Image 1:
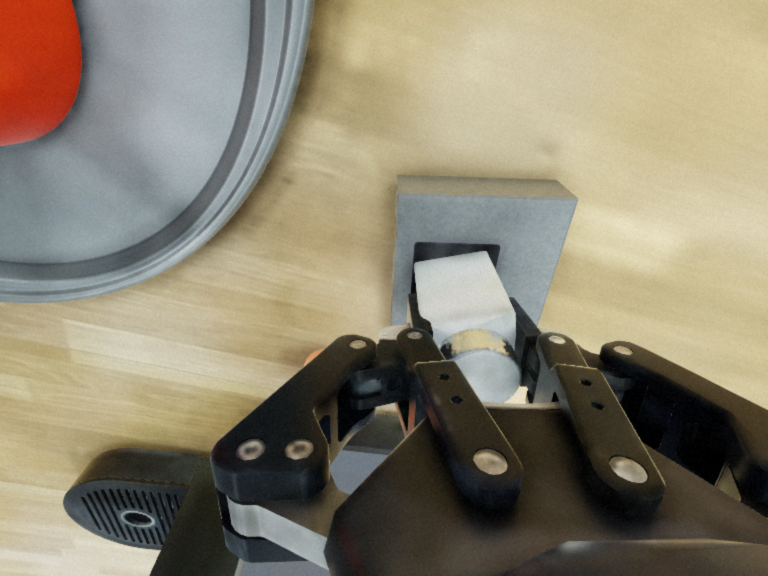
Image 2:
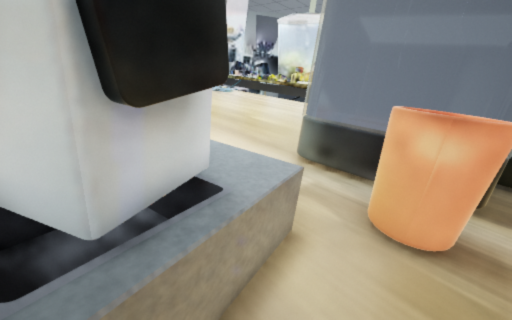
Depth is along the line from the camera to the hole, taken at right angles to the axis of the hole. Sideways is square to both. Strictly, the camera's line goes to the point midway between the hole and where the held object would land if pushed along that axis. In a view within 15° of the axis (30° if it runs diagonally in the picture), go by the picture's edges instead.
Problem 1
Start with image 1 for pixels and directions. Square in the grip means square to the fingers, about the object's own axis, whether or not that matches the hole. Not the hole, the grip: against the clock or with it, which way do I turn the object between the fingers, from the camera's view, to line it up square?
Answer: with
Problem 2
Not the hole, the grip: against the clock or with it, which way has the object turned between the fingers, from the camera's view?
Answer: against
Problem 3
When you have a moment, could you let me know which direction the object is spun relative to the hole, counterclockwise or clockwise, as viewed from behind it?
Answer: Counterclockwise
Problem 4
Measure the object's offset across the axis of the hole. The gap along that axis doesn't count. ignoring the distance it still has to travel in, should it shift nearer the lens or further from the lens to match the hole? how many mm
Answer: nearer the lens, 2.3 mm
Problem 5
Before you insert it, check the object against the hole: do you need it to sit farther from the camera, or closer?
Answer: Closer
